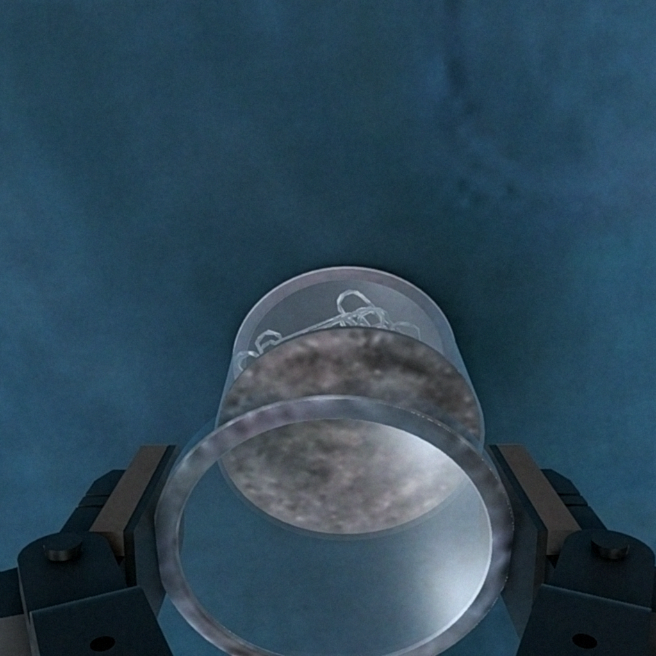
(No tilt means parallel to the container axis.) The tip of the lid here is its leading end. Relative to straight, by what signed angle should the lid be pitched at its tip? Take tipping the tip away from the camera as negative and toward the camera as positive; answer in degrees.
+6°

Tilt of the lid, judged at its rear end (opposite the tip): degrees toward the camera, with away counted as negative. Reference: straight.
6°

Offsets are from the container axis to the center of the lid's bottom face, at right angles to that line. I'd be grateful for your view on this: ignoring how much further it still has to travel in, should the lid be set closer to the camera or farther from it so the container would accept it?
farther

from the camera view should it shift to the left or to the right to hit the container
to the right

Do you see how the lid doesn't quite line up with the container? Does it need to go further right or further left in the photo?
It needs to go further right.

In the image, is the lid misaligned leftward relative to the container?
Yes
